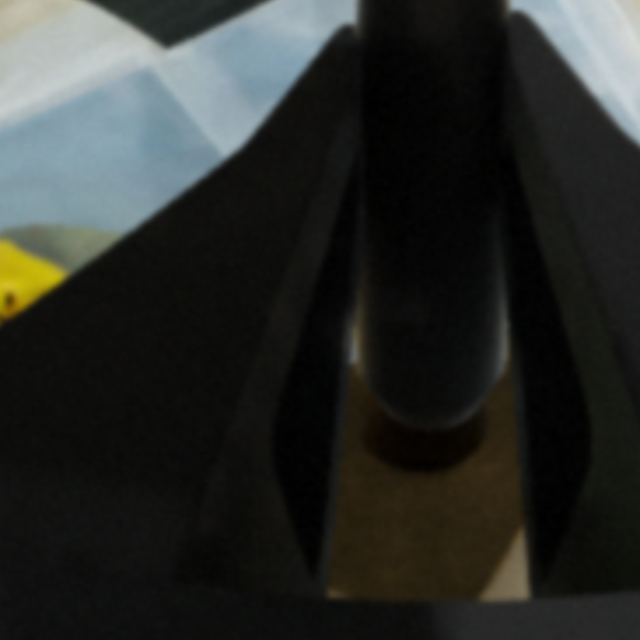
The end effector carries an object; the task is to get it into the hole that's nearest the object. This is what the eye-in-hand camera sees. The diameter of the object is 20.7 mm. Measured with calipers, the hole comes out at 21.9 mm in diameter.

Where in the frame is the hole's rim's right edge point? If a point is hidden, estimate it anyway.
(489, 417)

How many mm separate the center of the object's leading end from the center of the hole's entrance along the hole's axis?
22.8 mm

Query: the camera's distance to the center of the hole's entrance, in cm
17.7 cm

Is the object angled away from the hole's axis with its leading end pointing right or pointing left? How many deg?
left, 1°

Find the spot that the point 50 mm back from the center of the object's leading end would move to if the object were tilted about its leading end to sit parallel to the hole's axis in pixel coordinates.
(421, 144)

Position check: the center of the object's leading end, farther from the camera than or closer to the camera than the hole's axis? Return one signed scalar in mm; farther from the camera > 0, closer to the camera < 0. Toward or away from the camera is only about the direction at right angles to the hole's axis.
-11.1

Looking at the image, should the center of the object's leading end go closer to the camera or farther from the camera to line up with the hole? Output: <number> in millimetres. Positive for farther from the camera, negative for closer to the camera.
11.1

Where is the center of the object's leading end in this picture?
(430, 395)

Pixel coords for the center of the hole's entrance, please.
(422, 421)

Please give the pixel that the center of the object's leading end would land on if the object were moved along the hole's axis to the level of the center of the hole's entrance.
(433, 472)

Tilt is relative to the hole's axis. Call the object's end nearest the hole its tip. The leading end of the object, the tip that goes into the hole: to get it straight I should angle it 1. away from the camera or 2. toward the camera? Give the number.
1

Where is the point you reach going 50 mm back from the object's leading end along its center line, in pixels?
(431, 124)
